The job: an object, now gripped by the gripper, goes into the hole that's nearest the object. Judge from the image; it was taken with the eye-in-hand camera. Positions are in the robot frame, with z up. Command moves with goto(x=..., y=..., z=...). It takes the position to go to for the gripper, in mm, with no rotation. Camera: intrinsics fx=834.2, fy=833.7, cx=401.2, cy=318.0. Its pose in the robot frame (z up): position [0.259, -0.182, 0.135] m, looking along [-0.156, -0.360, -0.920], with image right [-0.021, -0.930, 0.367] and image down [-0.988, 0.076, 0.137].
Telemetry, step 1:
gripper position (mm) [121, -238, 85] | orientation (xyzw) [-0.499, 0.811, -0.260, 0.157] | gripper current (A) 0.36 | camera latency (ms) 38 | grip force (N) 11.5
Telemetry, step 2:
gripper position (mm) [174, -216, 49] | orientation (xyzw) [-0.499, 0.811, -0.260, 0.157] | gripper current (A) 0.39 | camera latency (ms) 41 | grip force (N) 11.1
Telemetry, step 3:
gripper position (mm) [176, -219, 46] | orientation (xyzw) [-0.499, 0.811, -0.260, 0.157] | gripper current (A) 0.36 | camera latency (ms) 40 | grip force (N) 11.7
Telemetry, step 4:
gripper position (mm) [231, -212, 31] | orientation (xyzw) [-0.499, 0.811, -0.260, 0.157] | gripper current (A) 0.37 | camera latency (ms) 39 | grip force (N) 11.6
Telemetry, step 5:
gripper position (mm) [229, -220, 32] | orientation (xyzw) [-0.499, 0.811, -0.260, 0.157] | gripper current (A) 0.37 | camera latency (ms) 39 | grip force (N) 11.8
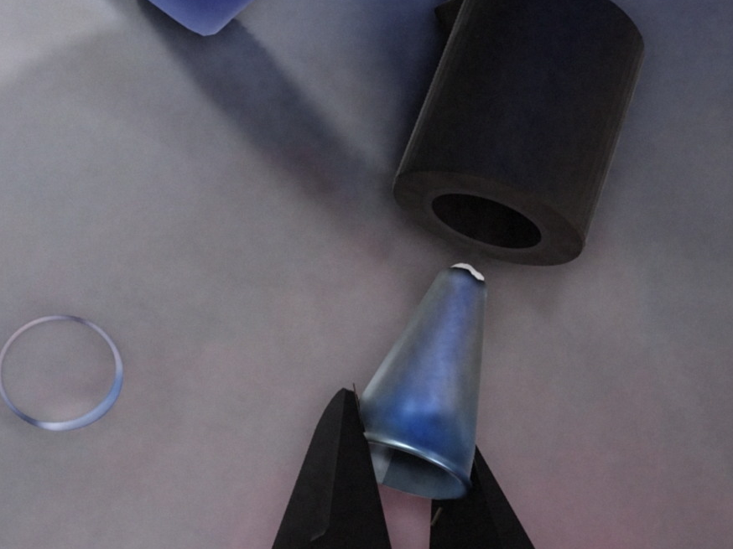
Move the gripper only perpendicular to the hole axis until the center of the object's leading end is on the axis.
goto(x=227, y=-222, z=27)

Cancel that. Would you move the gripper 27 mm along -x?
goto(x=202, y=-220, z=32)

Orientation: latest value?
[-0.499, 0.811, -0.260, 0.157]
